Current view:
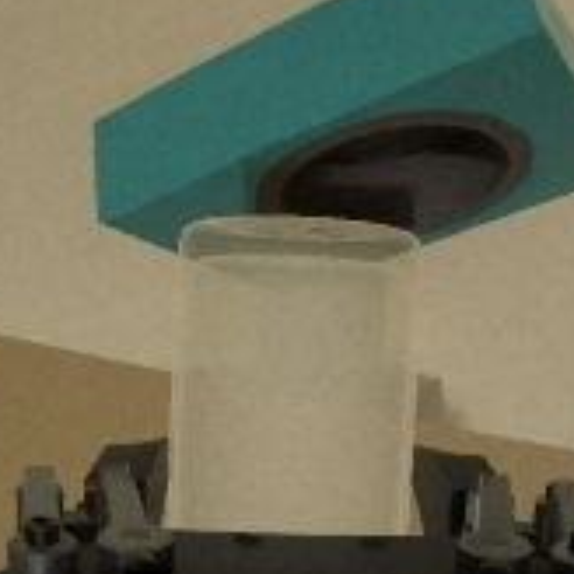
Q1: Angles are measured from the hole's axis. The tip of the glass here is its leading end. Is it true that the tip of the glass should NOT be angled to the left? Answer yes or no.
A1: no
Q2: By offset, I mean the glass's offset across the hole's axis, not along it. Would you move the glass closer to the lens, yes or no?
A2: No
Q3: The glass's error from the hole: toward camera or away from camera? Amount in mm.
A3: Toward camera, 6.7 mm.
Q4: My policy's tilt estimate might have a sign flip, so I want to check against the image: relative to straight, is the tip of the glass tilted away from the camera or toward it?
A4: The tip is tilted toward the camera.
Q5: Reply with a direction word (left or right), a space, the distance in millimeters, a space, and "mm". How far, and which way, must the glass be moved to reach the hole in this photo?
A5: right 26.4 mm
